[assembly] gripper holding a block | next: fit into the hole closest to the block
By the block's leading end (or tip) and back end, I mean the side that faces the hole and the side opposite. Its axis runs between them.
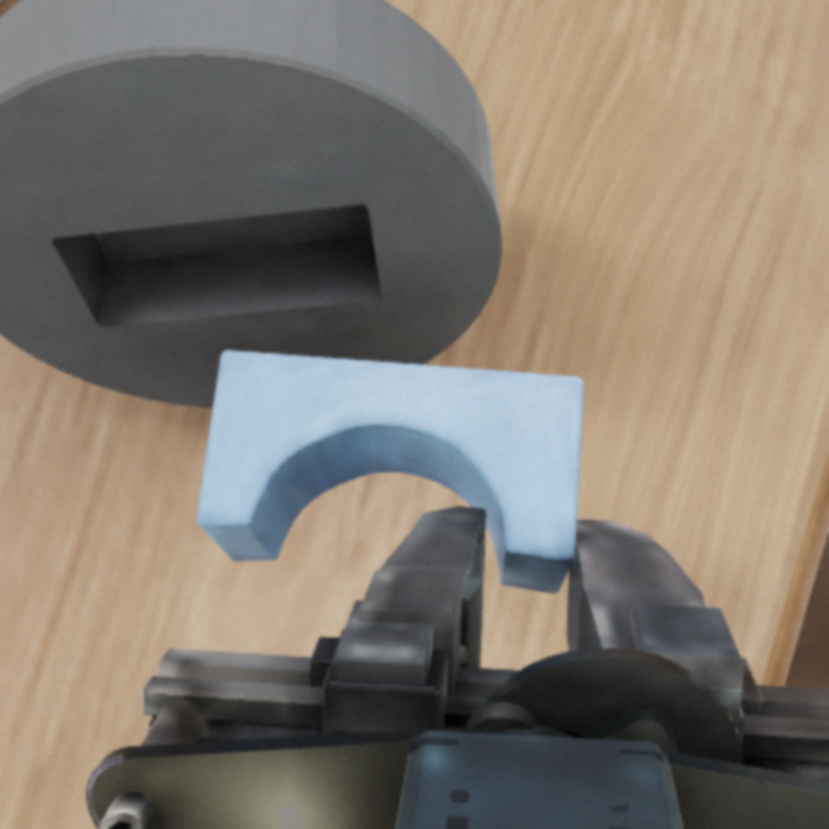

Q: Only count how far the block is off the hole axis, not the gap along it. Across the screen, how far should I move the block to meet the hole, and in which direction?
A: 35 mm to the left
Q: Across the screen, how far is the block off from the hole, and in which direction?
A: 35 mm to the right
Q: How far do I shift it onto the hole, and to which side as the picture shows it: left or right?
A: 35 mm to the left
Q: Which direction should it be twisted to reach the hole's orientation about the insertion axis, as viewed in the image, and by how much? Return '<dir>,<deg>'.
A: counterclockwise,2
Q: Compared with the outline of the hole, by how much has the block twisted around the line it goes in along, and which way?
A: Clockwise, 2°.
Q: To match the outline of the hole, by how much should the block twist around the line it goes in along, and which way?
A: Anticlockwise, 2°.
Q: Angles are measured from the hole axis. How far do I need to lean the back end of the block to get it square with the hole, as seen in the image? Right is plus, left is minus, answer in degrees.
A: 8°
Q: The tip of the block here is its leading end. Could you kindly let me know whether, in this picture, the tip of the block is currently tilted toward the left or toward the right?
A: The tip is tilted toward the right.
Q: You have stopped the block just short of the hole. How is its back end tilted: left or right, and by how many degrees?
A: Left, 8°
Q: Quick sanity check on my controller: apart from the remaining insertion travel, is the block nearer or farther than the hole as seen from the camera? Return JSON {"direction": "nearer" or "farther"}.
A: {"direction": "nearer"}
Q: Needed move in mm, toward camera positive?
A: -14 mm
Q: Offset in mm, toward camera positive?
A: 14 mm
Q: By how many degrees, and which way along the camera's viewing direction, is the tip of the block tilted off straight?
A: 12° toward the camera
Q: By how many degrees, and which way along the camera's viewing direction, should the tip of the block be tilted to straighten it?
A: 12° away from the camera
